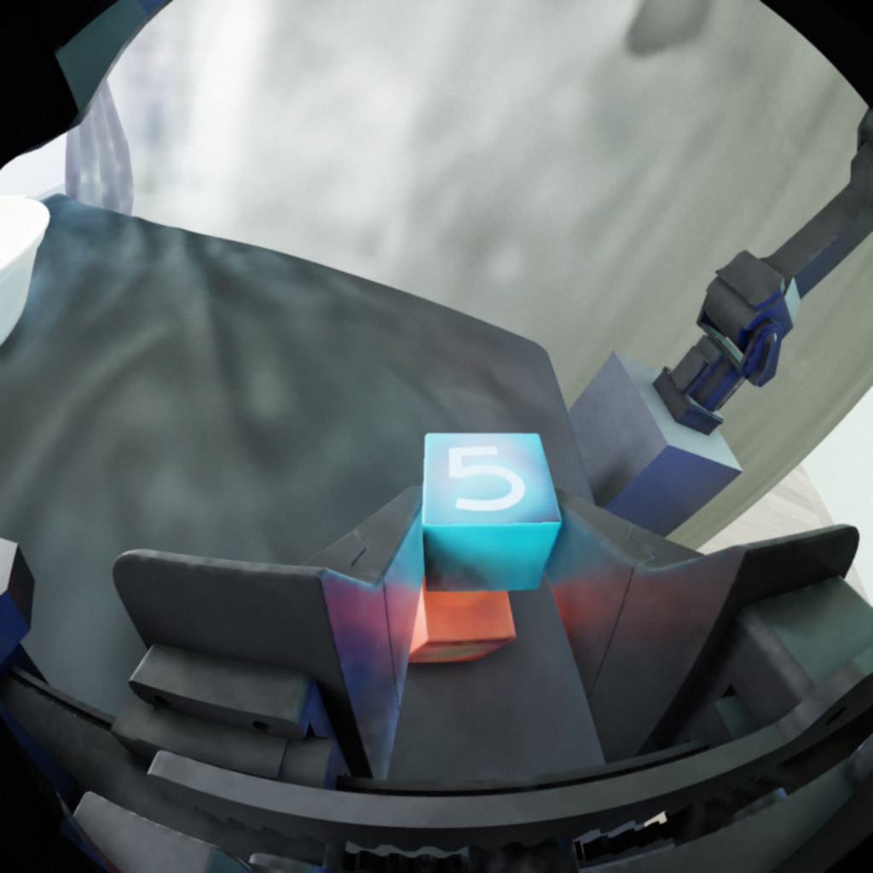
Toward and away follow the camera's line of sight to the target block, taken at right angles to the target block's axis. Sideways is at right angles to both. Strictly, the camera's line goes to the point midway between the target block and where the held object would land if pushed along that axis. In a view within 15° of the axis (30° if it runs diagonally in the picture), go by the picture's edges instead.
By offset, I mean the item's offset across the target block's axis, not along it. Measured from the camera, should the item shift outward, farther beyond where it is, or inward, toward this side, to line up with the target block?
Inward
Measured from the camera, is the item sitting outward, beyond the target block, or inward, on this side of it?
Outward
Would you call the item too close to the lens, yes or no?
No
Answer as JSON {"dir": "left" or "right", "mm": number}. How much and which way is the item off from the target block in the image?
{"dir": "left", "mm": 8.1}
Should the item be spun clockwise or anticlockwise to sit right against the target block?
anticlockwise
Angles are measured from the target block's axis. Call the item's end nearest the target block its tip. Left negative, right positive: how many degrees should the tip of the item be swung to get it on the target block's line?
-18.8°
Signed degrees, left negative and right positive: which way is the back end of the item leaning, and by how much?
-18.8°
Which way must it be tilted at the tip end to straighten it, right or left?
left
